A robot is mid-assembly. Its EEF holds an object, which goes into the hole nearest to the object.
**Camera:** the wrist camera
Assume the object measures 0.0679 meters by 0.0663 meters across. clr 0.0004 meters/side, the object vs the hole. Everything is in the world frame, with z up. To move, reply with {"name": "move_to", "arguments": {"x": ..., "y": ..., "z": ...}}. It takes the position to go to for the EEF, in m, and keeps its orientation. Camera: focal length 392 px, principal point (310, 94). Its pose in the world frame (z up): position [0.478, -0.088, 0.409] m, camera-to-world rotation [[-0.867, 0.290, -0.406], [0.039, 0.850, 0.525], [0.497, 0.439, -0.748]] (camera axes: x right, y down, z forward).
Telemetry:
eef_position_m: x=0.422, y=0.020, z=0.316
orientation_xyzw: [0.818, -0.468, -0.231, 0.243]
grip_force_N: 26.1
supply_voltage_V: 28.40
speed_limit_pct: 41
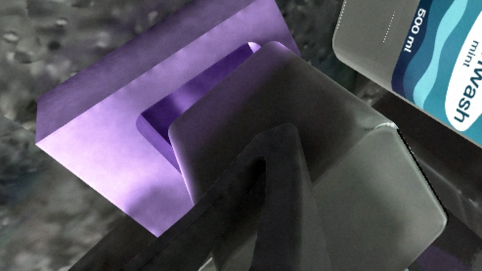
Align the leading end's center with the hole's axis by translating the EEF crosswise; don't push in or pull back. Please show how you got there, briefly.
Now at x=0.422, y=0.020, z=0.316
Move by x=0.012, y=0.001, z=0.000
x: 0.422 + 0.012 = 0.434
y: 0.020 + 0.001 = 0.021
z: 0.316 + 0.000 = 0.316
Answer: {"name": "move_to", "arguments": {"x": 0.434, "y": 0.021, "z": 0.316}}

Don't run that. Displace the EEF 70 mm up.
{"name": "move_to", "arguments": {"x": 0.422, "y": 0.020, "z": 0.386}}

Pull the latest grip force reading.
26.1 N
